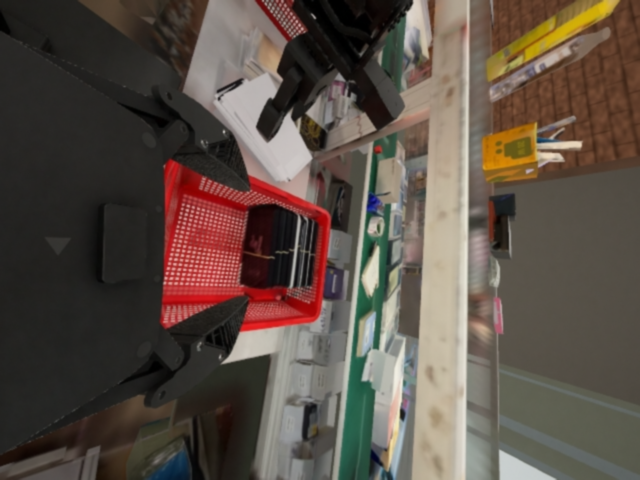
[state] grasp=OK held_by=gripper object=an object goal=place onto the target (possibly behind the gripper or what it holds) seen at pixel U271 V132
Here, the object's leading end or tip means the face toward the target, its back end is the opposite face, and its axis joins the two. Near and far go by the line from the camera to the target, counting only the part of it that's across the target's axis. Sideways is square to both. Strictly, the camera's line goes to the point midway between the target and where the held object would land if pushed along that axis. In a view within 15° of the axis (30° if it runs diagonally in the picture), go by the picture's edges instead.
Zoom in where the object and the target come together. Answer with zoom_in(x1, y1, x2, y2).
zoom_in(190, 50, 360, 220)
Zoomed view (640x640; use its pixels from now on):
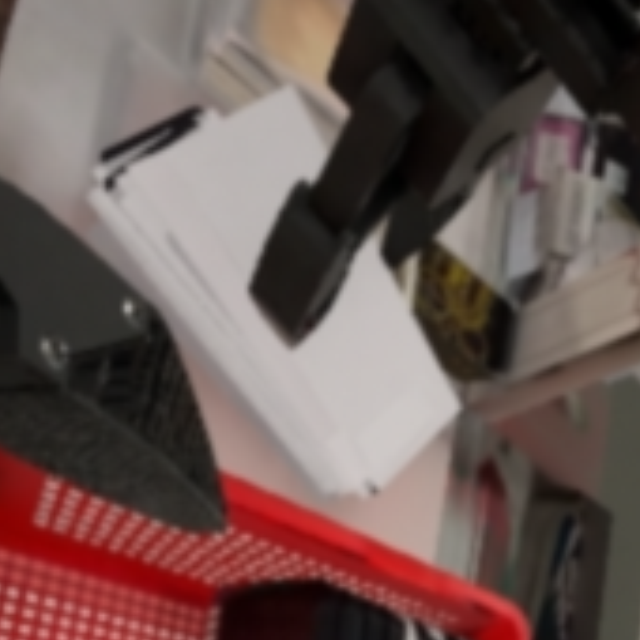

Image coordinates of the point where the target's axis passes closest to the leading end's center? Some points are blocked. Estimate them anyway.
(326, 294)

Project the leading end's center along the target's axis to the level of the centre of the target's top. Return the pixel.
(316, 317)

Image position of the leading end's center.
(337, 302)

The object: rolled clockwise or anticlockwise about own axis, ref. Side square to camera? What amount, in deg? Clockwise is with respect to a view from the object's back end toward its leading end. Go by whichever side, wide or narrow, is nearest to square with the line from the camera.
6° anticlockwise

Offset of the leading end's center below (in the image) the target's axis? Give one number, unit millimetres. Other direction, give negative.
+5.7

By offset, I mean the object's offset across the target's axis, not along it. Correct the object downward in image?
No

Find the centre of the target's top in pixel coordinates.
(305, 310)

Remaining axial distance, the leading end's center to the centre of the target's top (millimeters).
Unclear at this size: roughly 7 to 56 mm. A closer look would settle it.

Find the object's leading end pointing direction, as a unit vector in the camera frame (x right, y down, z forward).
[-0.72, -0.07, 0.69]

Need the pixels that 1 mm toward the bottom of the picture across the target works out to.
2.1

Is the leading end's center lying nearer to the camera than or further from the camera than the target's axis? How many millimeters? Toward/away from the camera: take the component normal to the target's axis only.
Hard to tell from this view: somewhere between 2.0 mm further and 14.0 mm further. I'd look again from closer, or from another side.
